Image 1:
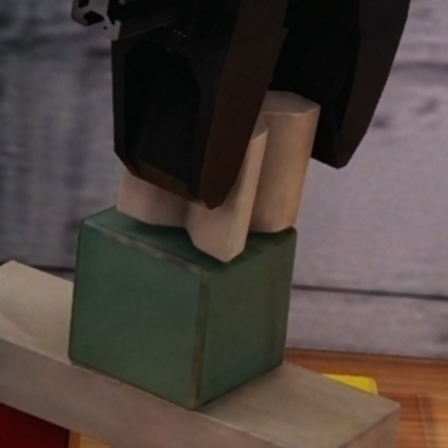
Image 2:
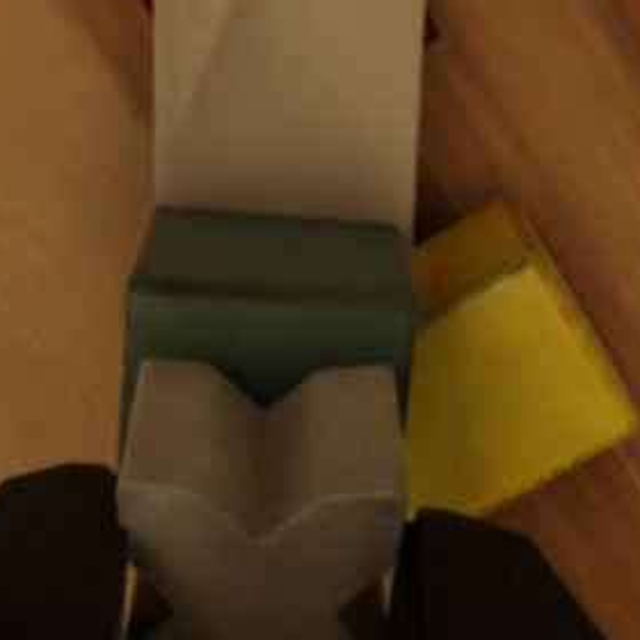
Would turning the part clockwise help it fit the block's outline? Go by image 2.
Yes.
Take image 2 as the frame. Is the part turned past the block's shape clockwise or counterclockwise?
counterclockwise
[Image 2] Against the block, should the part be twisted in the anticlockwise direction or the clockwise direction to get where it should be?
clockwise
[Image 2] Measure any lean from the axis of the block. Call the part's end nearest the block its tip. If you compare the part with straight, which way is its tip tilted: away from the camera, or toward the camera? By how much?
Toward the camera, 6 degrees
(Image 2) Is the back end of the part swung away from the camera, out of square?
Yes
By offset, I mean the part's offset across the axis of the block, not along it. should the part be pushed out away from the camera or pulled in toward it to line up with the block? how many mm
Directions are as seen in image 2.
pulled in toward the camera, 3 mm
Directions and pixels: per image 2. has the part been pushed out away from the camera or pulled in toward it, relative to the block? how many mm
pushed out away from the camera, 3 mm
